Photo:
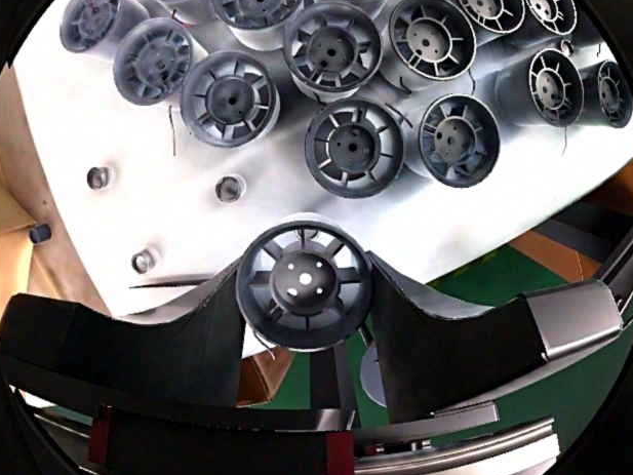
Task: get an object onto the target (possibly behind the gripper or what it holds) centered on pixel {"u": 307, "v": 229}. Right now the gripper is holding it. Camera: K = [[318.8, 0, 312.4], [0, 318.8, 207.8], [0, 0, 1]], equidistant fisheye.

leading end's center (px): (306, 259)
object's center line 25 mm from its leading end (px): (305, 273)
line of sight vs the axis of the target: 15°
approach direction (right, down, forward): [-0.01, -0.20, 0.98]
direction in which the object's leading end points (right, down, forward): [-0.01, -0.09, 1.00]
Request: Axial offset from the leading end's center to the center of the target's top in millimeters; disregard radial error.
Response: Can't tell exactly at this size: roughly 31 to 53 mm. A closer look would settle it.
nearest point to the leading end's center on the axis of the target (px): (307, 249)
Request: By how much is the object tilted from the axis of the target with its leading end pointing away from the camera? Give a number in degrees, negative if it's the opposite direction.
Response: +6
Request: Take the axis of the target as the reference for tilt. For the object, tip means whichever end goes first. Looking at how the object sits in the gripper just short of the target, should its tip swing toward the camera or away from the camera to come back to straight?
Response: Its tip should swing 6° toward the camera.
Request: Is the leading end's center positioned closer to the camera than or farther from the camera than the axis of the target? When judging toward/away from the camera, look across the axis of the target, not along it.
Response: farther
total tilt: 6°
